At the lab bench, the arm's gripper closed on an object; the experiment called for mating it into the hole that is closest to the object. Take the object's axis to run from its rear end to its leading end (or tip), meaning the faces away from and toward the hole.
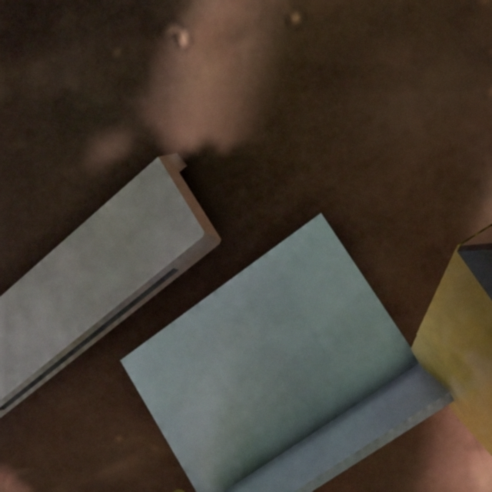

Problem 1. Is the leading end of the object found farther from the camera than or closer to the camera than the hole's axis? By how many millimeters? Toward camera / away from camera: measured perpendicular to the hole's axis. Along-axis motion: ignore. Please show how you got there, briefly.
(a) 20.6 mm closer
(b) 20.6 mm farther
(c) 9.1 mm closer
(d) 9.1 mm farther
Leading end at (217, 289), hole at (82, 344)
Gap along the axis ≈ 6.5 mm
Pushed straight in, it lands at (203, 265)
Its miss has a component of 15.0 px closer to the camera
Scale that way ≈ 1.65 px/mm
Offset = 15.0 / 1.65 = 9.1 mm
Final answer: c

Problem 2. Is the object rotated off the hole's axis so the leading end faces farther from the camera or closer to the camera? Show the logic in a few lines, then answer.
If it were straight, the object would be seen about 71° from end-on
It's seen about 86° from end-on
Its rear end leans 86 - 71 = 15° farther from the camera, so its leading end points closer to the camera
Final answer: closer

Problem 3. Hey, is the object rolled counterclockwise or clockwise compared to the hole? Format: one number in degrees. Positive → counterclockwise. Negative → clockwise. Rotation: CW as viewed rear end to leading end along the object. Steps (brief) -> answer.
Across its leading end, its midline runs from (121, 359) to (321, 213)
Matched to the hole, that would run from (126, 356) to (320, 212)
So it's rolled about 5° clockwise
Final answer: -5

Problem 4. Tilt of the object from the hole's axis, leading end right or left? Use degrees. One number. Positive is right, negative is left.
-7

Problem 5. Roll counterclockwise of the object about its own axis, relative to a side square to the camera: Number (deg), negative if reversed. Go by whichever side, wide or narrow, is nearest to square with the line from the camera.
14
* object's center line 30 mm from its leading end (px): (298, 404)
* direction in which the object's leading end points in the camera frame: [-0.58, -0.81, 0.11]
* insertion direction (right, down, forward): [-0.51, -0.78, 0.37]
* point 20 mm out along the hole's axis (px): (117, 427)
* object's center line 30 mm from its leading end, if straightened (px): (292, 415)
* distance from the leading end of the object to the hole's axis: 32.5 mm
